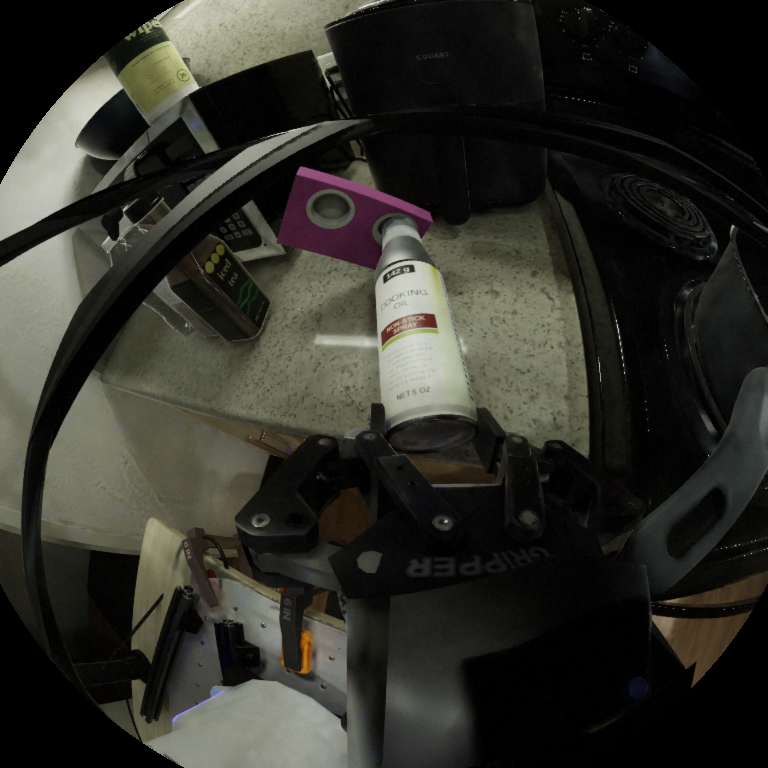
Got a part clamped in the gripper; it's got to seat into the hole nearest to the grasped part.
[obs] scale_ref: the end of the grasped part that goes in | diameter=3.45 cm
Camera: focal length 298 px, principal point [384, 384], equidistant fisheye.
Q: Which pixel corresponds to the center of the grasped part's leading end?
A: [398, 230]
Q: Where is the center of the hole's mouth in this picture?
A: [395, 231]
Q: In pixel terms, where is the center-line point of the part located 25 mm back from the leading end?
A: [401, 243]
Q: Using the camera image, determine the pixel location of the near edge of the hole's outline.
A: [393, 216]
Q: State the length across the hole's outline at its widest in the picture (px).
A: 37 px
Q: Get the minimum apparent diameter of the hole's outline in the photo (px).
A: 29 px
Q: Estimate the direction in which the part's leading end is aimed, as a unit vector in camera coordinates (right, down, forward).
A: [-0.05, -0.86, 0.51]
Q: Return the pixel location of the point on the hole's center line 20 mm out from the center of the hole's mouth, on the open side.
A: [396, 243]
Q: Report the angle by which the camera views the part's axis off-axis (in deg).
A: 30.1°
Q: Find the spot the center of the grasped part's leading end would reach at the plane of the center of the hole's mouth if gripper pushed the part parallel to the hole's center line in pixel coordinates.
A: [398, 229]
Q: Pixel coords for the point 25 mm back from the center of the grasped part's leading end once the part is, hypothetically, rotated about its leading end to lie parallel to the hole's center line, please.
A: [400, 244]
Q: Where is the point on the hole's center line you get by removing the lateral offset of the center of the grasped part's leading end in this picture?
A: [395, 232]
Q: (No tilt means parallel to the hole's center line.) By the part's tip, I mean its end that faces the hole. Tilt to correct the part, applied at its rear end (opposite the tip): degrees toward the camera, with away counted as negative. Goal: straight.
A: -3.8°
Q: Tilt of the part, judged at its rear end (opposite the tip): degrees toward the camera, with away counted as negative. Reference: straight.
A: 3.8°
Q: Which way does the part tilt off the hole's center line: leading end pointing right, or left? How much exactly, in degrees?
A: left, 1.2°
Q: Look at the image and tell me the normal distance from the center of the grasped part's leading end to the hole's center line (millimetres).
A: 4.0 mm
